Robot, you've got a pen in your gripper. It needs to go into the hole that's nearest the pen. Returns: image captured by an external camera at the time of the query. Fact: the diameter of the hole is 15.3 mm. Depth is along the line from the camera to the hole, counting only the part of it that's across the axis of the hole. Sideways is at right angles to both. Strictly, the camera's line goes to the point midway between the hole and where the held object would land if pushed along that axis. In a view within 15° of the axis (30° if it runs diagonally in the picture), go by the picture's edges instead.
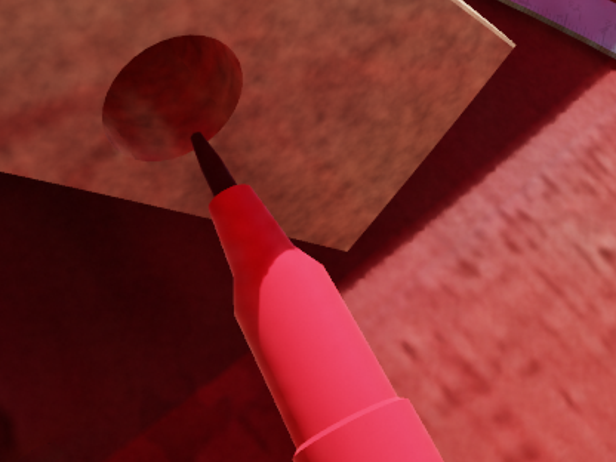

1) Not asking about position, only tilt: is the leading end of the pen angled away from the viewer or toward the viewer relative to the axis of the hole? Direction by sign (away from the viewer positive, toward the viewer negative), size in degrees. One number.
-14
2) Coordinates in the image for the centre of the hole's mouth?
(174, 101)
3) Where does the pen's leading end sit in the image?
(193, 132)
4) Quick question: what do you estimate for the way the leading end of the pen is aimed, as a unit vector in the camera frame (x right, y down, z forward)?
[-0.39, -0.84, 0.38]
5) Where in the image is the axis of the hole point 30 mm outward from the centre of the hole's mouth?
(330, 323)
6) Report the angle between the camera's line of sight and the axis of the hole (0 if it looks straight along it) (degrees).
44
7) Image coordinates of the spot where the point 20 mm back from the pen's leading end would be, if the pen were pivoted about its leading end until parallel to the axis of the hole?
(297, 279)
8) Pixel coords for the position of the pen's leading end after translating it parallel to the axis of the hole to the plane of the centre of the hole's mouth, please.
(172, 102)
